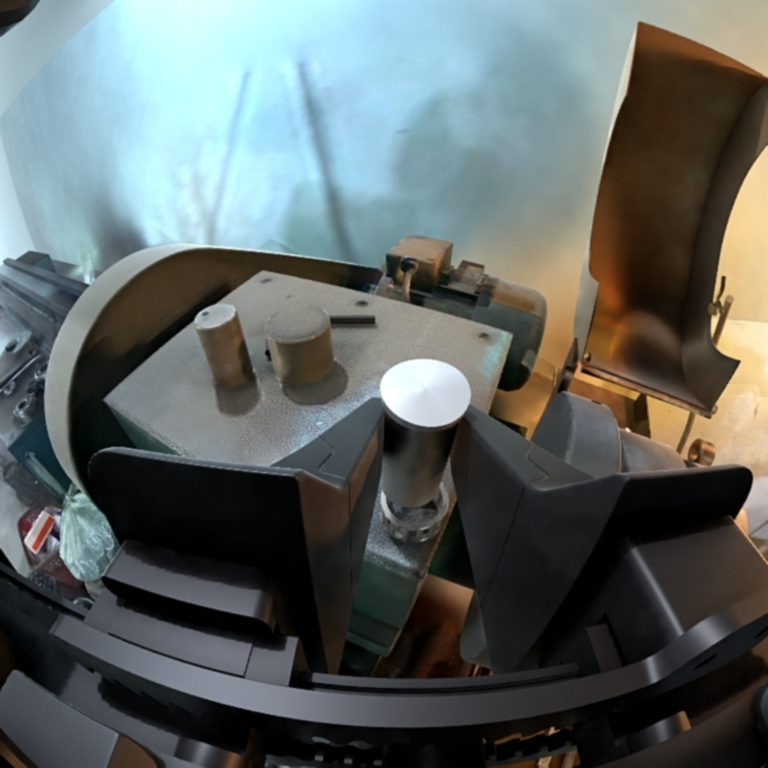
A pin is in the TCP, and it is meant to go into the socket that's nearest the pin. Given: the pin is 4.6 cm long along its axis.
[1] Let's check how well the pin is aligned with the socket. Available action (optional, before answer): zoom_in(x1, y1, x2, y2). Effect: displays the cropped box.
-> zoom_in(320, 340, 530, 550)
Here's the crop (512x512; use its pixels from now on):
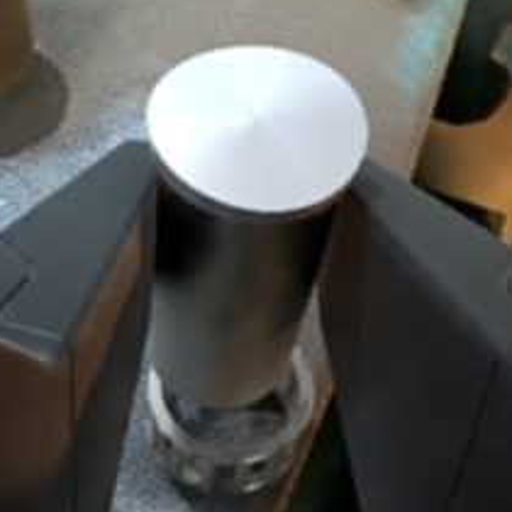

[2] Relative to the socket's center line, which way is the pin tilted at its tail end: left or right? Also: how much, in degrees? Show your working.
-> Lower end at (218, 344)
30 mm back along its center line: (241, 215)
If it were straight, that would be at (236, 206)
The difference has a component of 6.7 px right
At about 9.06 px/mm, that's 6.7 / 9.06 = 0.7 mm
Its tail end leans asin(0.7 / 30) = 1° that way, so its lower end points left
So: Right, 1°

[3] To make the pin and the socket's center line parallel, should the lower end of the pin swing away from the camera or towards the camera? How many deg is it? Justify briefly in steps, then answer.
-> If it were straight, the pin would be seen about 31° from end-on
It's seen about 29° from end-on
Its tail end leans 31 - 29 = 2° towards the camera, so its lower end points away from the camera
So: Towards, 2°

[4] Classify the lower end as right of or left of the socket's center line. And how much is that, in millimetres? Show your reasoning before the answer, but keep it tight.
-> Lower end at (218, 344), socket at (230, 385)
Gap along the axis ≈ 10.9 mm
Pushed straight in, it lands at (213, 382)
Its miss has a component of 17.2 px left
Scale that way ≈ 6.85 px/mm
Offset = 17.2 / 6.85 = 2.5 mm
So: Left, 2.5 mm
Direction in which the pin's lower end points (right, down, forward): [-0.03, 0.68, 0.73]
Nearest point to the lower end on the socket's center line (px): (237, 348)
